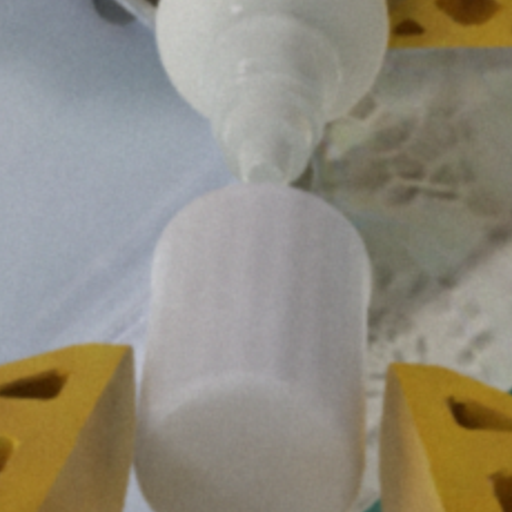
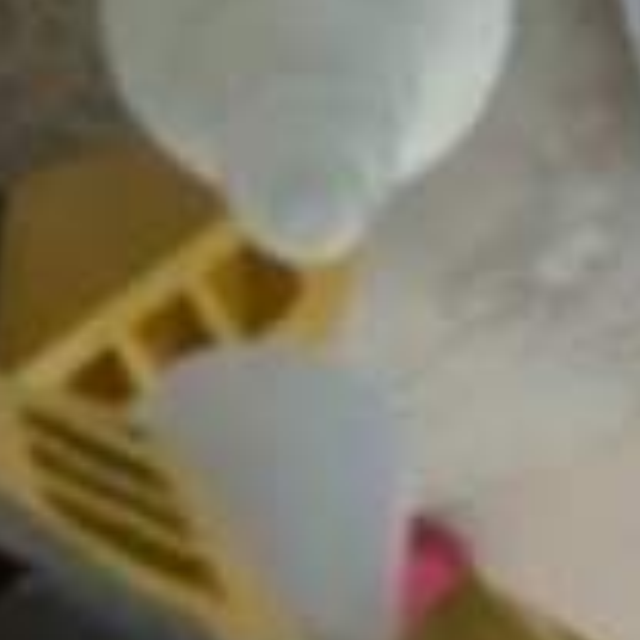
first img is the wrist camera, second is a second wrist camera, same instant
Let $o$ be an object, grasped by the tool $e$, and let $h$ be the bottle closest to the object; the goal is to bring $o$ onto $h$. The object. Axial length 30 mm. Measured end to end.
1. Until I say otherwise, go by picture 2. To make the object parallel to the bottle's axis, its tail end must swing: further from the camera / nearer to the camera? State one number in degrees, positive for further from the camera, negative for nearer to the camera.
-4

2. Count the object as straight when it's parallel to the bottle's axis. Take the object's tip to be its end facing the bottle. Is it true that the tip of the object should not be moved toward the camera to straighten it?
Yes

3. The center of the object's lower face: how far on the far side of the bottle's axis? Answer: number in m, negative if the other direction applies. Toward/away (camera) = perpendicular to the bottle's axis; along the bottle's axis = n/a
0.0048

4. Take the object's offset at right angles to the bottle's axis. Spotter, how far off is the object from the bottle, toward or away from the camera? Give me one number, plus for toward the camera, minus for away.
-4.8 mm
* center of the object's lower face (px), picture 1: (261, 276)
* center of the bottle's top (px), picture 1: (265, 177)
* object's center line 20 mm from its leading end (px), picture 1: (252, 394)
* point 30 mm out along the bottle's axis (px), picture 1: (256, 315)
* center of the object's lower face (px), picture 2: (265, 462)
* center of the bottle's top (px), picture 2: (305, 234)
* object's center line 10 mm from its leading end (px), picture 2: (260, 540)
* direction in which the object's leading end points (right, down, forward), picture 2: [0.06, -0.52, 0.85]
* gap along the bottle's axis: 0.0301 m
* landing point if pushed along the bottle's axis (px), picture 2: (268, 280)
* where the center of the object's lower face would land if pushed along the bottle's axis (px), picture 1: (269, 142)
